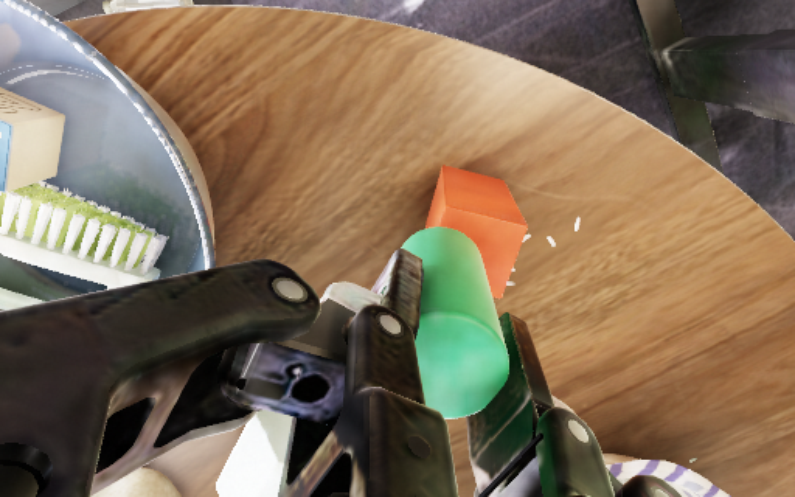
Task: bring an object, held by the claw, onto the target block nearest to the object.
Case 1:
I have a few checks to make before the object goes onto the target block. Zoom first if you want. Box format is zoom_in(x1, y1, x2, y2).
zoom_in(300, 100, 590, 390)
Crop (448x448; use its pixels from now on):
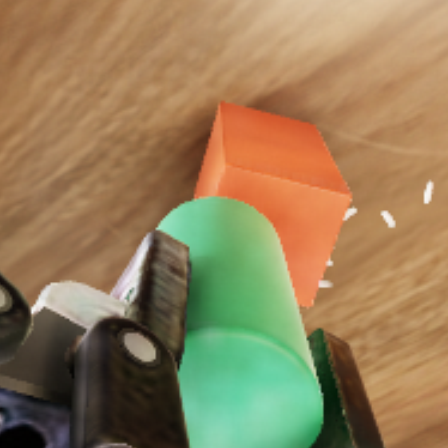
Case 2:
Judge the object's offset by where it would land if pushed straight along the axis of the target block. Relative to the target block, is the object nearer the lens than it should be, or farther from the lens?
Farther
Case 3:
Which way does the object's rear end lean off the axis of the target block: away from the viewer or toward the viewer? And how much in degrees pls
Toward, 1 deg
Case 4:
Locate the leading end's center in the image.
(215, 257)
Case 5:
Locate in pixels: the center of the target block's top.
(269, 238)
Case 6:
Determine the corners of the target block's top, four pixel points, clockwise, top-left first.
(224, 162), (354, 195), (311, 309), (190, 279)
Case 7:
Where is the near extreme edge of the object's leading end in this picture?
(207, 194)
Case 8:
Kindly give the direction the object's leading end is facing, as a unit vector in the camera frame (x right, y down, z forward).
[0.07, -0.37, 0.93]
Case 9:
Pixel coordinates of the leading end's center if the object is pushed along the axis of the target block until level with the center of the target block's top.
(215, 248)
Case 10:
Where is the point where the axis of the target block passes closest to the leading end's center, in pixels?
(271, 246)
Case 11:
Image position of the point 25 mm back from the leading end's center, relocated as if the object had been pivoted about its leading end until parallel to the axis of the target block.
(216, 311)
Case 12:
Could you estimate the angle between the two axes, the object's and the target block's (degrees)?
1 deg
